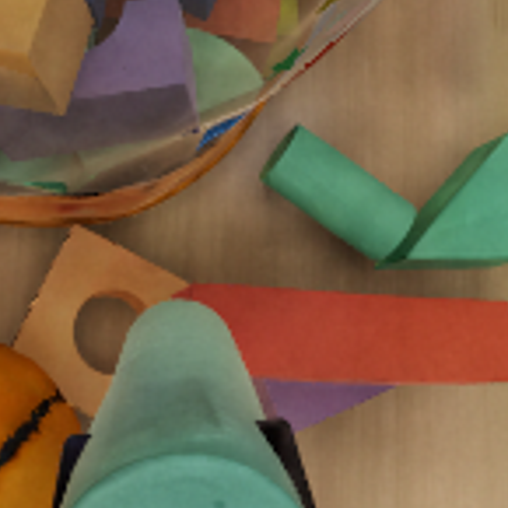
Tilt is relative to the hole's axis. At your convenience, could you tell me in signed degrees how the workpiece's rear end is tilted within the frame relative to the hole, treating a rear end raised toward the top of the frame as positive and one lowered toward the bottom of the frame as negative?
-15°

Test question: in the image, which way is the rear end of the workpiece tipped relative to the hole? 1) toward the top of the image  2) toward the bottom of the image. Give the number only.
2

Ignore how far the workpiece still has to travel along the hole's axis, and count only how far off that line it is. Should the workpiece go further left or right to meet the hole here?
left

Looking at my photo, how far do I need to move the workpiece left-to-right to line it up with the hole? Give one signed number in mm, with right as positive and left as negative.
-5 mm

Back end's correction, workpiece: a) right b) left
a

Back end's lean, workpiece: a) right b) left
b

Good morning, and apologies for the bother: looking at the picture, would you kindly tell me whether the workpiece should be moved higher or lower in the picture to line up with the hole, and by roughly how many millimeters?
Higher, by 16 mm

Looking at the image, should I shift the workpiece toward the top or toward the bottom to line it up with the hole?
Shift it toward the top of the image.
